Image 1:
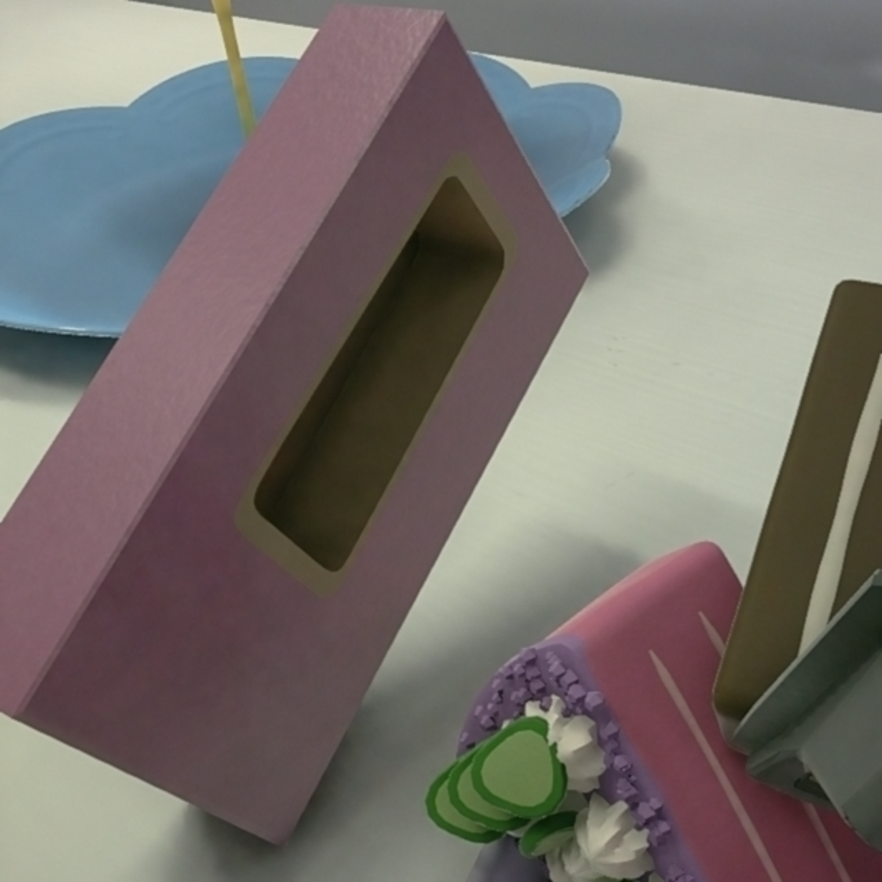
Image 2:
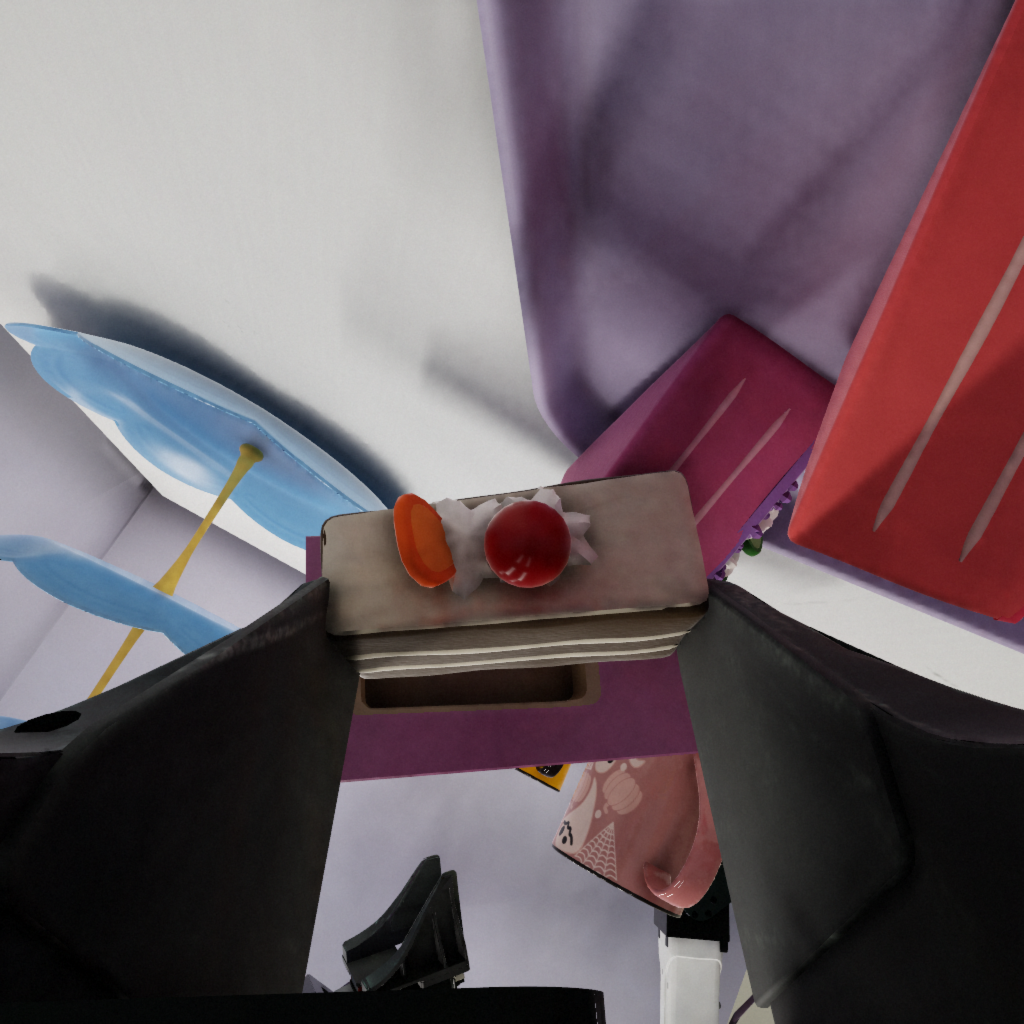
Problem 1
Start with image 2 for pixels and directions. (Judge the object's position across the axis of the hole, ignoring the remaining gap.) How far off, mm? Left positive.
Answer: -2 mm
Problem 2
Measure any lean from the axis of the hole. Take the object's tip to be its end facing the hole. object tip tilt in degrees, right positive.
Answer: 7
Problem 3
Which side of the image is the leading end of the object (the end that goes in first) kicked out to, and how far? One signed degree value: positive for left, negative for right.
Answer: -7°
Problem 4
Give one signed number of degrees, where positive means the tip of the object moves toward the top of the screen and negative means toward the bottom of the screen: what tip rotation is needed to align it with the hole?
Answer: 8
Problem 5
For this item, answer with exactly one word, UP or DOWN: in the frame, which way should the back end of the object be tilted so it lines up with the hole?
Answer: DOWN
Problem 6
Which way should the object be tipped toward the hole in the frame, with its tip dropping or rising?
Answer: rising
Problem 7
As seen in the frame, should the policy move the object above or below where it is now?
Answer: Below
